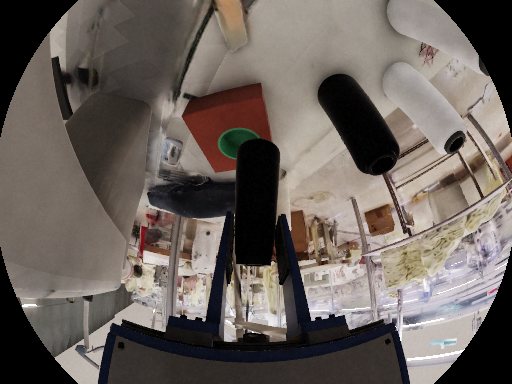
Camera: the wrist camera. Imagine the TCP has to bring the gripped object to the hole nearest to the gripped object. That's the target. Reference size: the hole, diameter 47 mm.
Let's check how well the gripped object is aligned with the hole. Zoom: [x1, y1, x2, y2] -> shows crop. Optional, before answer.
[110, 110, 350, 350]
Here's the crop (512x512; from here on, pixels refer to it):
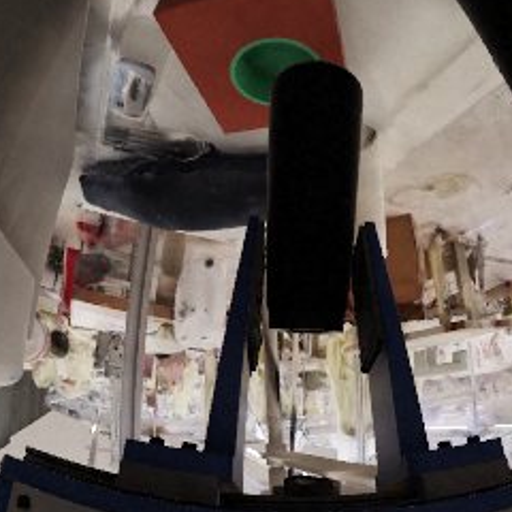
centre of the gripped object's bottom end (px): (316, 88)
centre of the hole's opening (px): (277, 74)
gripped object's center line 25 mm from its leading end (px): (314, 130)
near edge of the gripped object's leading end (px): (319, 58)
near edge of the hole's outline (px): (276, 41)
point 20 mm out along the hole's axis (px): (276, 101)
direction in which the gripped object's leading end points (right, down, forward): [0.04, -0.89, 0.45]
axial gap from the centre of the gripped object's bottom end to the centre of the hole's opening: 20.9 mm
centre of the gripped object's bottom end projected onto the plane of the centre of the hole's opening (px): (315, 61)
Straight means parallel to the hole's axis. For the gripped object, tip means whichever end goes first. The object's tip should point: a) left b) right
a
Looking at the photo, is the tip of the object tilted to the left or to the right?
To the right.
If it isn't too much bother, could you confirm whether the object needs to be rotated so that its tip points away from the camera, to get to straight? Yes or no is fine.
Yes
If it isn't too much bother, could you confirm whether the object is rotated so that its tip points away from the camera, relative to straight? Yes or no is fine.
No
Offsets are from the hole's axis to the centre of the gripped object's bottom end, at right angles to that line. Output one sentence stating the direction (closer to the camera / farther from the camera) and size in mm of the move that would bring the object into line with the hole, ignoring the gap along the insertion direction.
Move it 10.4 mm farther from the camera.
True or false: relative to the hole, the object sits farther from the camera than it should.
False
